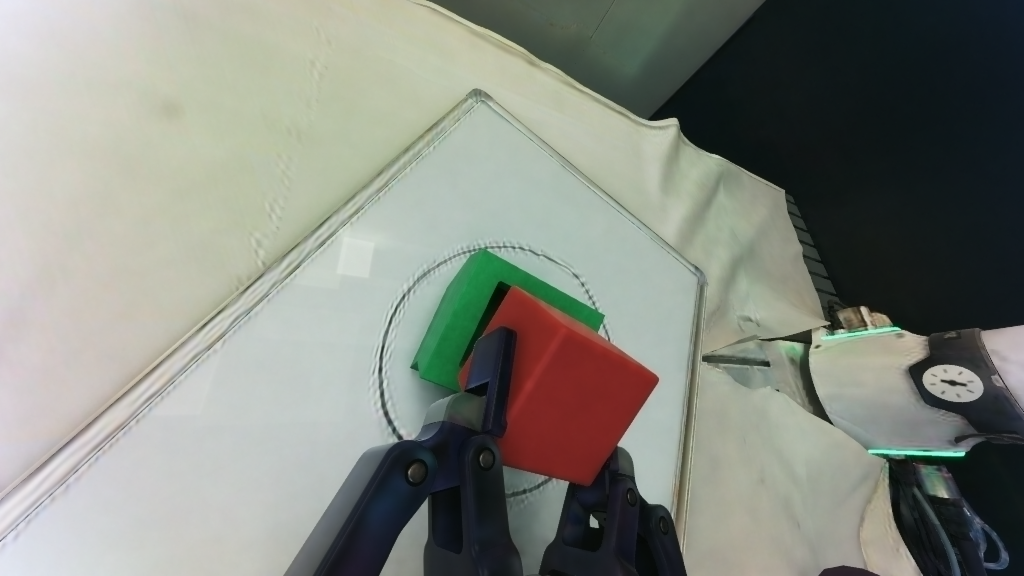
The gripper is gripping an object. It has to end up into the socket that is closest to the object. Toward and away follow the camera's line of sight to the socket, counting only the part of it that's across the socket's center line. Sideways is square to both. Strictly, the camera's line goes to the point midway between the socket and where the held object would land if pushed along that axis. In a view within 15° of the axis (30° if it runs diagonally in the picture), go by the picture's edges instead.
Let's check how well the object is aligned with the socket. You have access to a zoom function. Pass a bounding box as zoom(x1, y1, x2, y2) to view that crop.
zoom(380, 250, 630, 500)
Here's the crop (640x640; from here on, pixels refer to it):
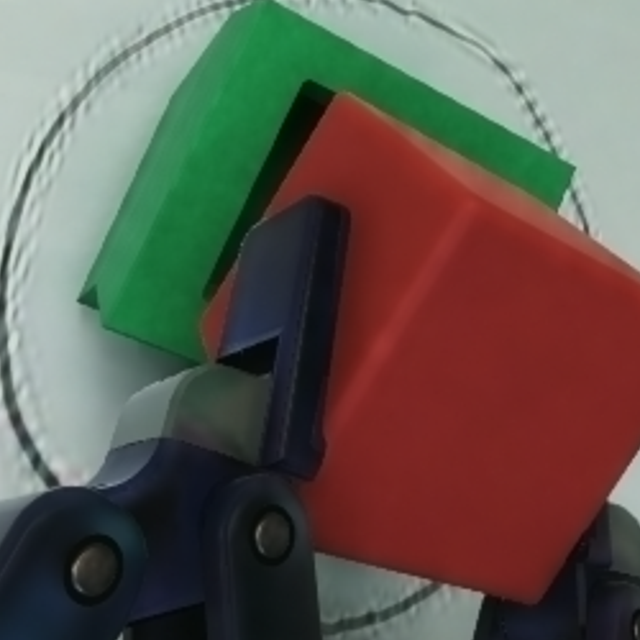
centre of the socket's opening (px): (354, 233)
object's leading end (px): (373, 256)
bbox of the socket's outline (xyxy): [198, 76, 492, 382]
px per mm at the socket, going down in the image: 4.5
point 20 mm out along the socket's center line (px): (389, 249)
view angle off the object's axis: 35.1°
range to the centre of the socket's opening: 17.8 cm
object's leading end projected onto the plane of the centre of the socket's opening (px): (331, 234)
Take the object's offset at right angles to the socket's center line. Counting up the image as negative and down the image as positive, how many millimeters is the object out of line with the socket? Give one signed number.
+2.6 mm
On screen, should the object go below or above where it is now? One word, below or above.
above
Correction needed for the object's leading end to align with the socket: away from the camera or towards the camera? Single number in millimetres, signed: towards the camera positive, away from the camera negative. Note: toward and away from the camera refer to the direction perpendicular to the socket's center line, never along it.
-4.8
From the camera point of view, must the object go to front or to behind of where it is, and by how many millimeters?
To behind, 4.8 mm
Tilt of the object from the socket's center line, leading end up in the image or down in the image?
up
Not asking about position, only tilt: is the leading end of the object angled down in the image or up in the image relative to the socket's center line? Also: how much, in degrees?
up, 13.5°
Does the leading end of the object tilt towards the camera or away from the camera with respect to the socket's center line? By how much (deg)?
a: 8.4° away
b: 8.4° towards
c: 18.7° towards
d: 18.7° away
b
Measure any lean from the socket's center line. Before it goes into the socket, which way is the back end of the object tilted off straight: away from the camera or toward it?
The back end is tilted 8.4° away from the camera.
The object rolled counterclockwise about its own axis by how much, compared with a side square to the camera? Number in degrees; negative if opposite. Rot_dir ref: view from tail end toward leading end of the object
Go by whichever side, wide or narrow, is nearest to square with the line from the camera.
22.7
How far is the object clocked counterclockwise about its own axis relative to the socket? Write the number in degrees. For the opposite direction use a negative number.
-1.0
